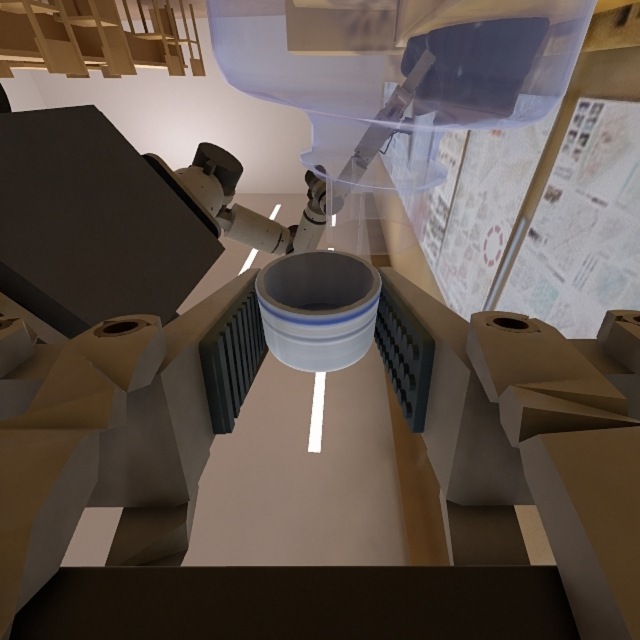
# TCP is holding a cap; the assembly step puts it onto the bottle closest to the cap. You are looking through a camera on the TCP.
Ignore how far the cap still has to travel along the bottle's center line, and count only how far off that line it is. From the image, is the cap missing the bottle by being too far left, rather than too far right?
Yes
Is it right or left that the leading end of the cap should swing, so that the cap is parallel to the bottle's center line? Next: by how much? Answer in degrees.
0°
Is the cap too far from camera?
No
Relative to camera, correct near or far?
Far
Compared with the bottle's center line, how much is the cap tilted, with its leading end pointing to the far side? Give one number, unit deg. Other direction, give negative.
-1
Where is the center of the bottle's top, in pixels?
[373, 234]
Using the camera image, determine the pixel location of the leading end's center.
[318, 277]
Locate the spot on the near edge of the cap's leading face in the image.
[311, 316]
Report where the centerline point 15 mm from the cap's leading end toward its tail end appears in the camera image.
[319, 320]
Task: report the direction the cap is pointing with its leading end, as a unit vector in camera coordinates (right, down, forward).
[-0.02, -0.78, -0.63]
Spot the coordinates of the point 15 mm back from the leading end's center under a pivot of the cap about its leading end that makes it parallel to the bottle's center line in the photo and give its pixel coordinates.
[319, 320]
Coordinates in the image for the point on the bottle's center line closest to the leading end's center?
[370, 256]
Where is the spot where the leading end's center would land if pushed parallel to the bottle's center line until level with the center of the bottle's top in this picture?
[317, 253]
